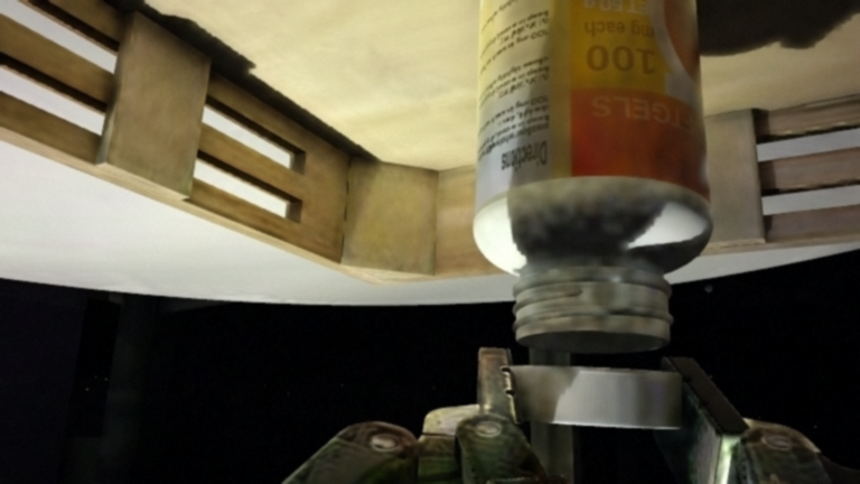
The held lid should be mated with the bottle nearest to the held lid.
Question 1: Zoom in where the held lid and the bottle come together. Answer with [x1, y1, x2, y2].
[430, 160, 740, 470]
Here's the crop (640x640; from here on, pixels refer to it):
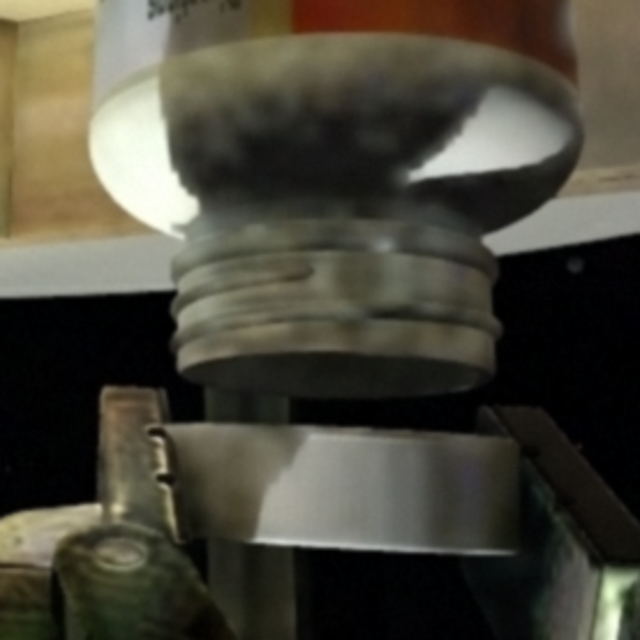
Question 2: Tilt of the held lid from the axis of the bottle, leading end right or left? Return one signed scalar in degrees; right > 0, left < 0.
1
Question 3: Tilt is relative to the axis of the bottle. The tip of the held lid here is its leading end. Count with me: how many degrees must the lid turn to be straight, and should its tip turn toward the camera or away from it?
4 degrees, away from the camera.
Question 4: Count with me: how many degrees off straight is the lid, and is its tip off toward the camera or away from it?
4 degrees, toward the camera.
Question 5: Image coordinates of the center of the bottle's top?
(333, 377)
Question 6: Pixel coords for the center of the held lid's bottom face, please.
(329, 434)
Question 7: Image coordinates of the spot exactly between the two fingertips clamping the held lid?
(310, 476)
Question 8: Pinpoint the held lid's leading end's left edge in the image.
(150, 427)
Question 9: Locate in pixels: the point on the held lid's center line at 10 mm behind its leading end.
(329, 527)
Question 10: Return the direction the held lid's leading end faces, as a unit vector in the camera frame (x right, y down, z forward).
[0.05, -0.98, 0.21]
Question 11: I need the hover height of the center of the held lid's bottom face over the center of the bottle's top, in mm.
6.4 mm
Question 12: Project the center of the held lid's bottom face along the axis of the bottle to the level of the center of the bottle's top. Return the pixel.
(328, 377)
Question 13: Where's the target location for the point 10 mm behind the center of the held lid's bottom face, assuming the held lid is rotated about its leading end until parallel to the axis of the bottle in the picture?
(331, 527)
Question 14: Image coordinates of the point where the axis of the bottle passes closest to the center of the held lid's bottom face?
(334, 435)
